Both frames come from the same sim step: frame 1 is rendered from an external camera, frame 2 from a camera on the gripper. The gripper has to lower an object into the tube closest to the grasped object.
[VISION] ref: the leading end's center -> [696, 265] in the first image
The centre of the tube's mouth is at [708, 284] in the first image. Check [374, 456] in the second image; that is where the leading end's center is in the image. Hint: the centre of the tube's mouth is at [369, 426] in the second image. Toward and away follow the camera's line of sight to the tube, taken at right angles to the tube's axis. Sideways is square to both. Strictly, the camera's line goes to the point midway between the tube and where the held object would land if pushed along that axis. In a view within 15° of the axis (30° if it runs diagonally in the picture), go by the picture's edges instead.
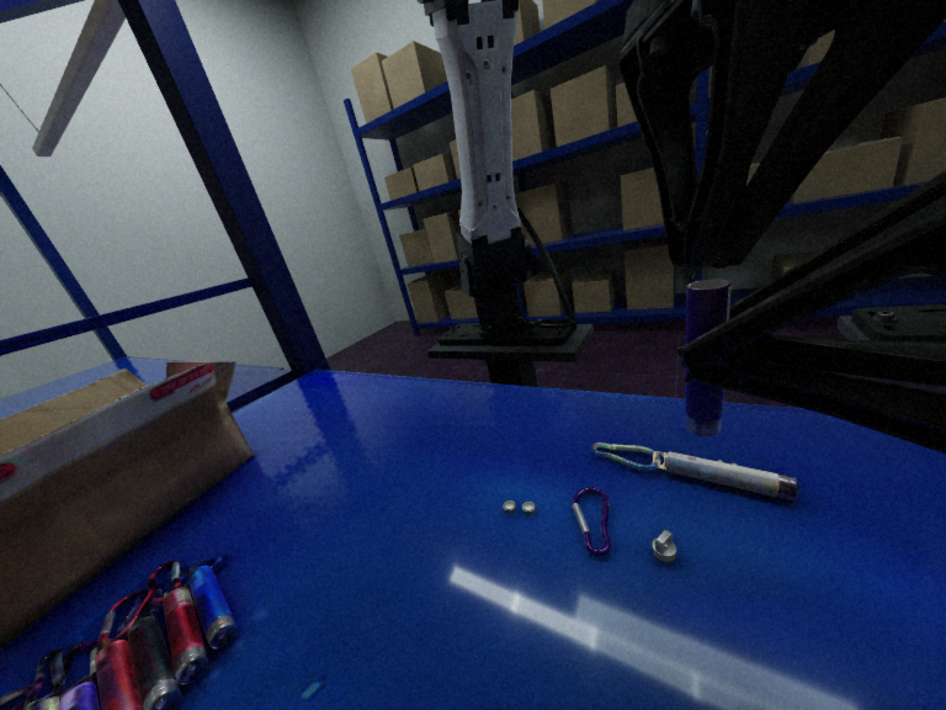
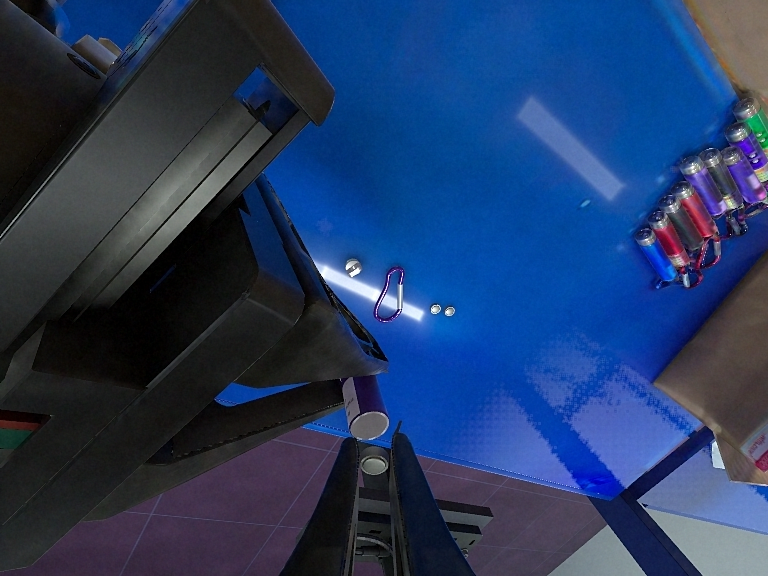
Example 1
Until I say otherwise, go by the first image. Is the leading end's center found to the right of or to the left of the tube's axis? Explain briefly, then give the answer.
Leading end at [696, 265], tube at [708, 284]
Gap along the axis ≈ 5.9 mm
Pushed straight in, it lands at [696, 281]
Its miss has a component of 12.1 px left
Scale that way ≈ 3.39 px/mm
Offset = 12.1 / 3.39 = 3.6 mm
=> left

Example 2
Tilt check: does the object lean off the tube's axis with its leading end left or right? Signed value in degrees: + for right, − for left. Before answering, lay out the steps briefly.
Leading end at [696, 265]
10 mm back along its center line: [704, 236]
If it were straight, that would be at [697, 236]
The difference has a component of 7.3 px right
At about 3.5 px/mm, that's 7.3 / 3.5 = 2.1 mm
Its rear end leans asin(2.1 / 10) = 12° that way, so its leading end points left
=> -12

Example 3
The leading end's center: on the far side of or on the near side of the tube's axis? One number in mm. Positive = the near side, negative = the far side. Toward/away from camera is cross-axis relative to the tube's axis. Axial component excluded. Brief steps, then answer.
The first image: leading end at [696, 265], tube at [708, 284]
The second image: leading end at [374, 456], tube at [369, 426]
Let g be the gap along the axis, d the offset away from the first image's camera, and s the offset to the right in the first image
s ≈ -3.6 mm
In the first image it looks 7.0 mm out along the axis: 0.96 g + 0.27 d = 7.0
In the second image it looks -0.7 mm across the axis (right is positive): -0.65 d - 0.76 s = -0.7
Solving: g = 5.8 mm, d = 5.3 mm
=> -5.3
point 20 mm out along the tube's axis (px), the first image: [710, 224]
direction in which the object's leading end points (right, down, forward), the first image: [0.01, 0.90, 0.44]
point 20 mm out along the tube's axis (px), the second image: [383, 489]
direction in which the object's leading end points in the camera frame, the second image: [-0.01, -0.39, 0.92]
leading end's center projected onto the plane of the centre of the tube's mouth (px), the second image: [370, 439]

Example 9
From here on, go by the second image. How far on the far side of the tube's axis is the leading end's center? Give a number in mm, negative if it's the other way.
+6.3

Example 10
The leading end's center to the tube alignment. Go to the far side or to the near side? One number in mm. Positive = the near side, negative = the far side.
+6.3
